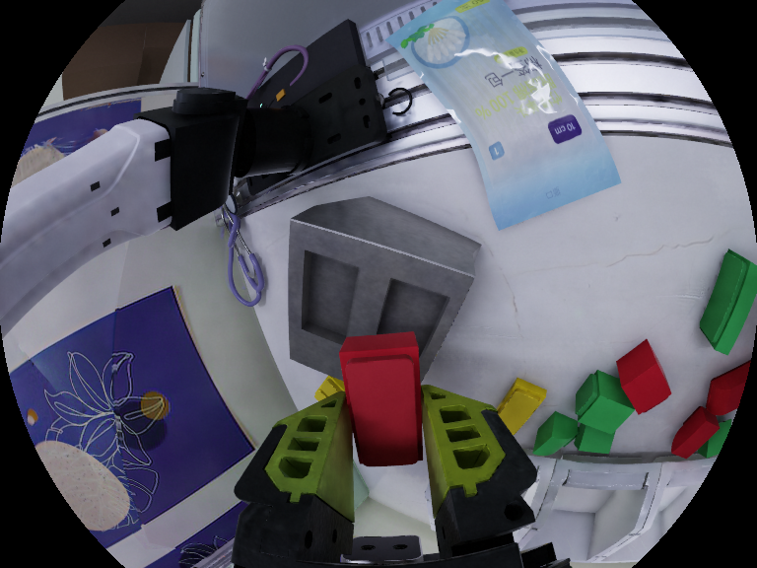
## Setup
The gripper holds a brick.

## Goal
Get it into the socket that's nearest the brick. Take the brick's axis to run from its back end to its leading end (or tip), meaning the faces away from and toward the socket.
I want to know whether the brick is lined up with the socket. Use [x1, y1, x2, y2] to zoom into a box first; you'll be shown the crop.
[270, 250, 520, 500]
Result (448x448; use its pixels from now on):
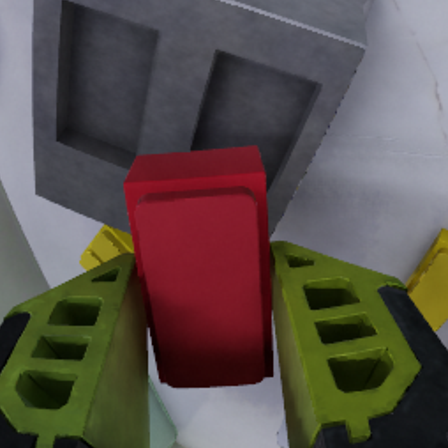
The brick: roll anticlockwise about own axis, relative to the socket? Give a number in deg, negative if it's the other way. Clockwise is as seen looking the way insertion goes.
21
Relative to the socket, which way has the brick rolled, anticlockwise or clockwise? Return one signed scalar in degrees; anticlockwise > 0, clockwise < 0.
21
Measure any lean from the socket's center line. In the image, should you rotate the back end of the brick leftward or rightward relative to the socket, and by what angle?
Leftward, 8°
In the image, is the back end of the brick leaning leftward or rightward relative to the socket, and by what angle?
Rightward, 8°
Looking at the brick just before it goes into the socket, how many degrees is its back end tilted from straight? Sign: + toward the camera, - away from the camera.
+25°
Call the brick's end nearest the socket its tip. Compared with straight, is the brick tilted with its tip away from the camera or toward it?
It's tilted with its tip away from the camera.
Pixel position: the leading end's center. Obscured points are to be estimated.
(207, 256)
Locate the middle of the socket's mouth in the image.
(241, 143)
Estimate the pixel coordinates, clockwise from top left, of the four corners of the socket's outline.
(215, 48), (323, 84), (260, 216), (176, 187)
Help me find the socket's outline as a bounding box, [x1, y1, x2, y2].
[176, 48, 323, 216]
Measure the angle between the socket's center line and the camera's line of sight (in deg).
41 deg
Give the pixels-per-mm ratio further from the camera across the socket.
2.1
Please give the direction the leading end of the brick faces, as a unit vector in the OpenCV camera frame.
[0.04, -0.13, 0.99]
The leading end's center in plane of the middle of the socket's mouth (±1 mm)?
No
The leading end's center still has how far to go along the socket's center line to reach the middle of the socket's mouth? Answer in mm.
50.9 mm
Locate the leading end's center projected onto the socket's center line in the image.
(206, 256)
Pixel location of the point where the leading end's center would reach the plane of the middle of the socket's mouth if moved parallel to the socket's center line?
(242, 143)
